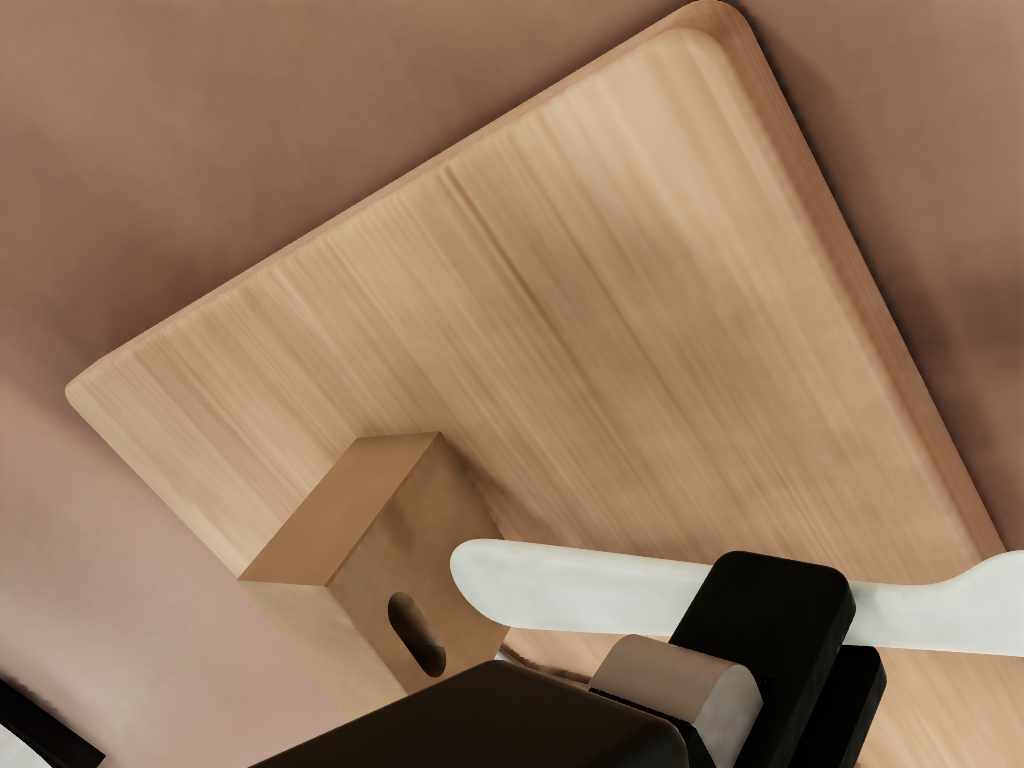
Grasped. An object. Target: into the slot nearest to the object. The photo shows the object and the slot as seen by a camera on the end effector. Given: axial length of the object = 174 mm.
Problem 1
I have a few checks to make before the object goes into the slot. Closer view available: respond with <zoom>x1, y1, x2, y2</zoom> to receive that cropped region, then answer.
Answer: <zoom>310, 308, 770, 768</zoom>
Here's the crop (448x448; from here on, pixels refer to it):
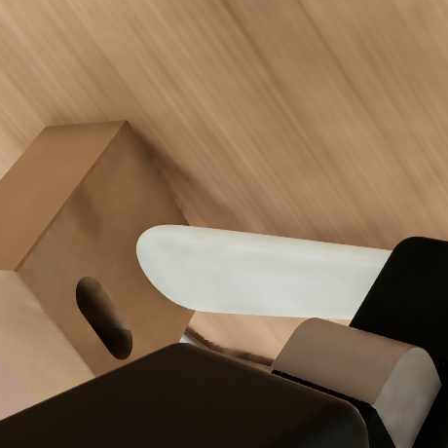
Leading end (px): (145, 265)
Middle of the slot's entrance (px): (105, 318)
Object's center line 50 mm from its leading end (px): (350, 283)
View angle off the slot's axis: 48 deg
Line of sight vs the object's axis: 49 deg
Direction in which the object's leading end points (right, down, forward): [-0.79, 0.08, 0.60]
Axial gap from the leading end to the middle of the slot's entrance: 10.8 mm
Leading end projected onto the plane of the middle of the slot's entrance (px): (109, 263)
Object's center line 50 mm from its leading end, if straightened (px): (353, 277)
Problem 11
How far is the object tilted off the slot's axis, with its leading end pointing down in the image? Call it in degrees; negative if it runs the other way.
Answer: -1
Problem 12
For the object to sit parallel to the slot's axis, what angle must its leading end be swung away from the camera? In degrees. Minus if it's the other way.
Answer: -1
